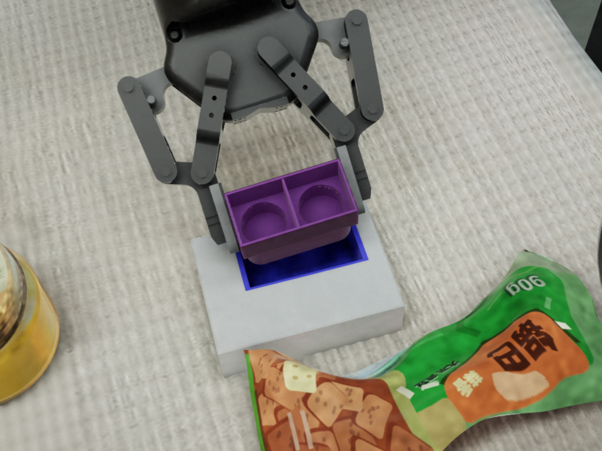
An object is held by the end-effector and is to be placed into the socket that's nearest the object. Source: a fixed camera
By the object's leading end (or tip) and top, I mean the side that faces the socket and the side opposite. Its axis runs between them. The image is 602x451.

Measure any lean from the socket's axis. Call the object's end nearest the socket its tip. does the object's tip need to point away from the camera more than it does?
no

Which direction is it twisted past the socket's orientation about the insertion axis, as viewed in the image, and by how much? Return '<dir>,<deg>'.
counterclockwise,2

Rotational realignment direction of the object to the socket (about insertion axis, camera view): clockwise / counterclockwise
clockwise

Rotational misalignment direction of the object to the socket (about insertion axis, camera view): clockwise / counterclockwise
counterclockwise

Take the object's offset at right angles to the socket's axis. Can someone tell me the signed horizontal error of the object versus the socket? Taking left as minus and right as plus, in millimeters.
-2 mm

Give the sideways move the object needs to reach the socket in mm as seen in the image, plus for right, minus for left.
+2 mm

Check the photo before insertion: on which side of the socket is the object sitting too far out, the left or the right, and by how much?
The left, 2 mm

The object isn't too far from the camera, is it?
Yes, it is.

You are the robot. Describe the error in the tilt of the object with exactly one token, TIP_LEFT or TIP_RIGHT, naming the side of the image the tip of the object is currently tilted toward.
TIP_RIGHT

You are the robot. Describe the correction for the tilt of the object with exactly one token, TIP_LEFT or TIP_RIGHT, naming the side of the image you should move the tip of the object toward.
TIP_LEFT
